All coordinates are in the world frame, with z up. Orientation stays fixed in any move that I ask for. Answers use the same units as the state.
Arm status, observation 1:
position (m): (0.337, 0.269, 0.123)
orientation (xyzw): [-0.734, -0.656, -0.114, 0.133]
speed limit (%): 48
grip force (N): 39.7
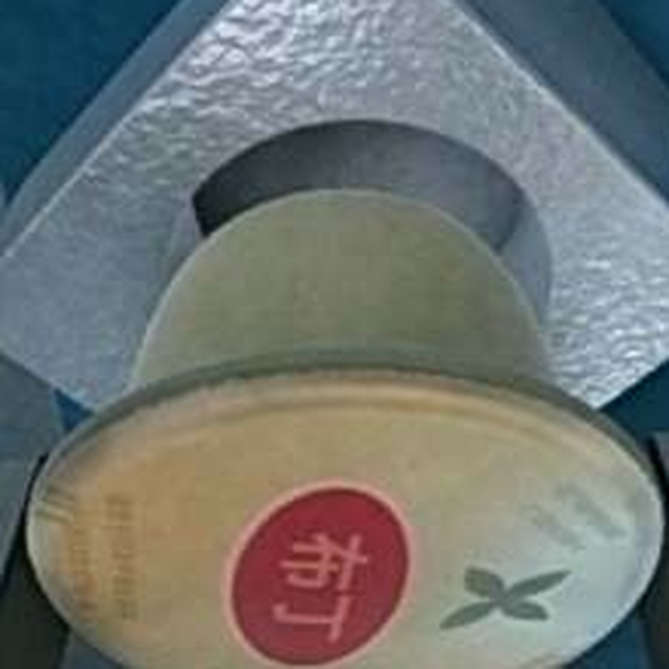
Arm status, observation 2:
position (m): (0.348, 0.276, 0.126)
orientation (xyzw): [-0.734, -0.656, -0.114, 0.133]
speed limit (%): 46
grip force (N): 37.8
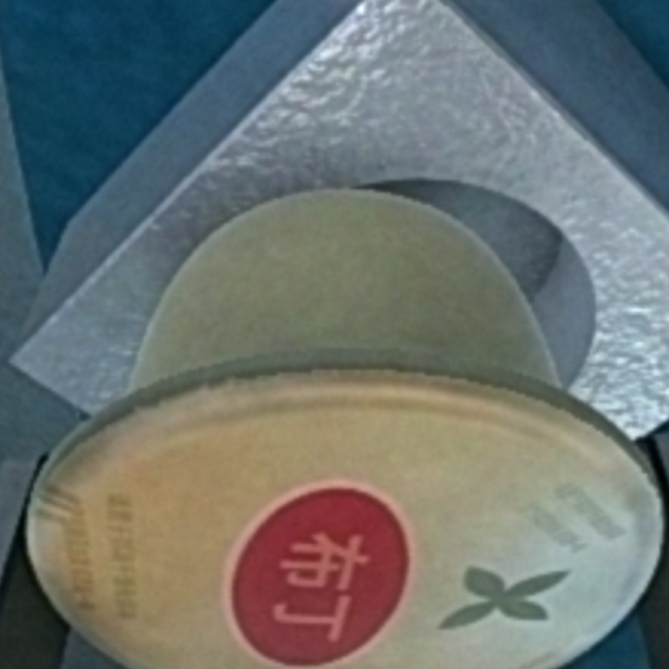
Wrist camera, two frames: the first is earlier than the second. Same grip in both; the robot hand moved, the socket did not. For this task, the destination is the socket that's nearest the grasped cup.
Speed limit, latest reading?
46%
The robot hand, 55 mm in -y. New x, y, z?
(0.348, 0.221, 0.126)
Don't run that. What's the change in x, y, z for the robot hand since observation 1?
(0.011, 0.007, 0.003)
